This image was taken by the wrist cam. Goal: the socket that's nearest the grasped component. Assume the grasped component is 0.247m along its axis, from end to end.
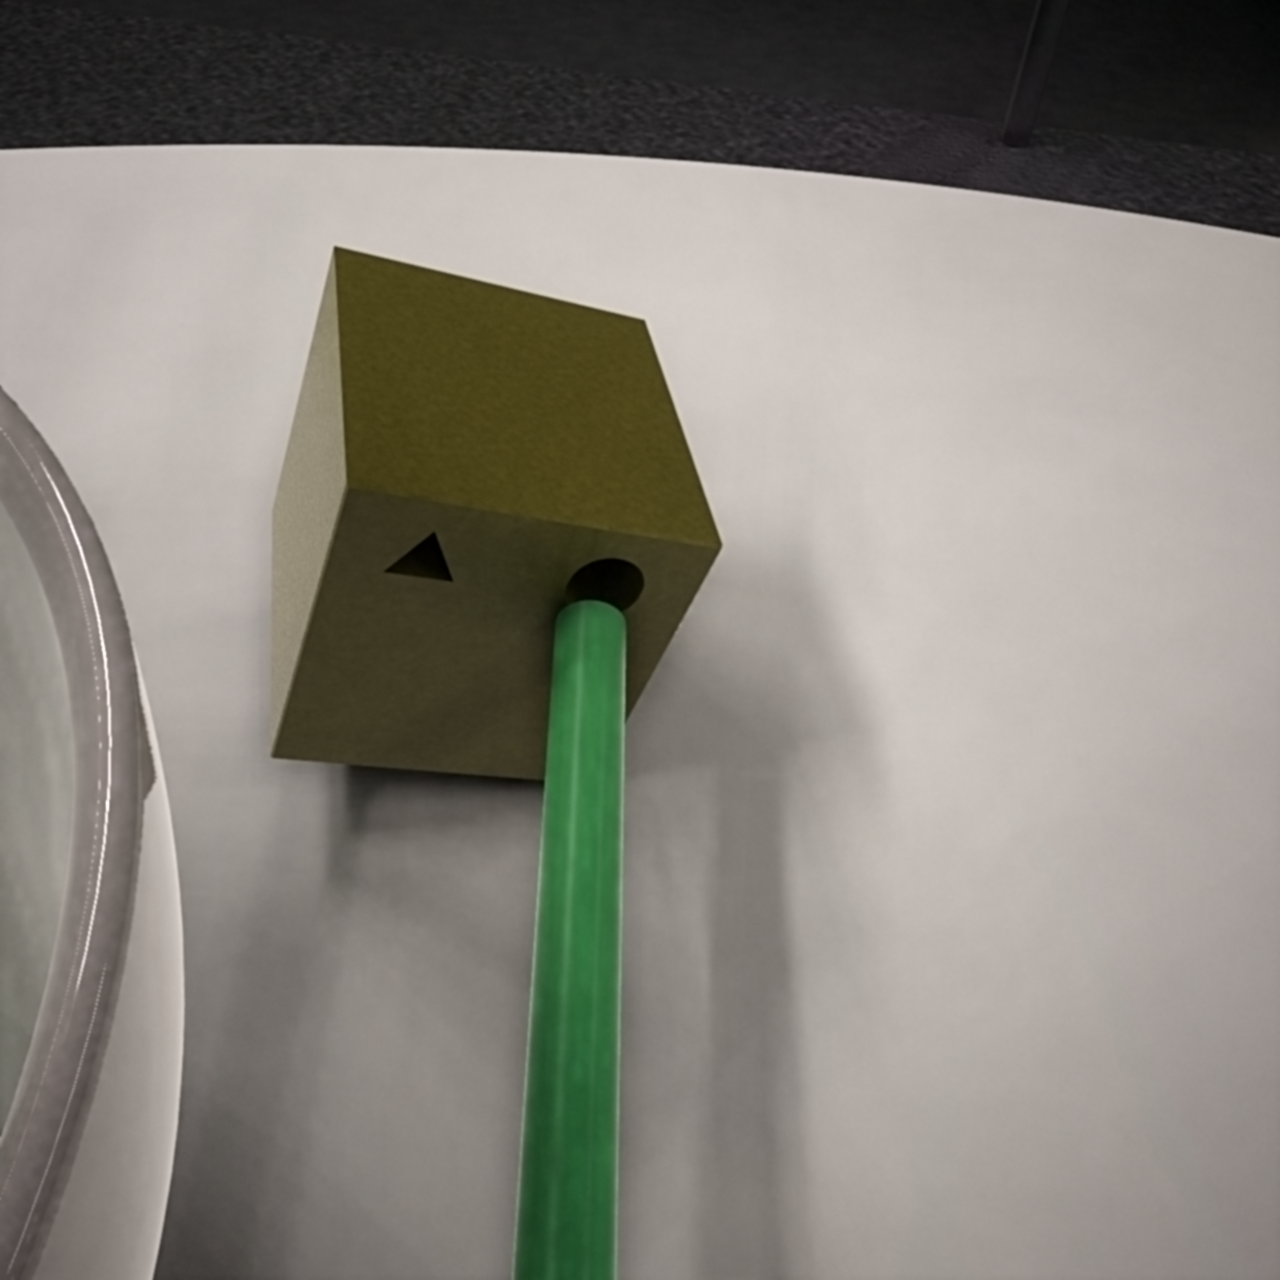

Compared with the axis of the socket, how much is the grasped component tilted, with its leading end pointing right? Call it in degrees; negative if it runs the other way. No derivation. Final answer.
11.2
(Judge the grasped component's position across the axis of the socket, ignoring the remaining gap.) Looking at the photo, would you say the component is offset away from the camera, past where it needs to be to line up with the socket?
Yes
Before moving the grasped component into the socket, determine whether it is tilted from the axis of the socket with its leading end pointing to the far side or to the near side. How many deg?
Far side, 1.6 degrees
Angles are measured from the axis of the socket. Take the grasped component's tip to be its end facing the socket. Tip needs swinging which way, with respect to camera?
Toward the camera.
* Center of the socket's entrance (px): (604, 588)
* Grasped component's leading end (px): (590, 624)
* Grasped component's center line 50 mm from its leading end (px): (571, 1041)
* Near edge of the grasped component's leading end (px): (585, 600)
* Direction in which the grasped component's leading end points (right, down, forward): [0.01, -0.74, 0.68]
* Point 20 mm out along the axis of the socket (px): (638, 725)
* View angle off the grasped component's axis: 46.7 degrees
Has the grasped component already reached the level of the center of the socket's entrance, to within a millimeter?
Yes
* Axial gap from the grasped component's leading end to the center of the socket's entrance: 1.0 mm
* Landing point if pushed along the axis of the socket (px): (589, 618)
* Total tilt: 11.3 degrees
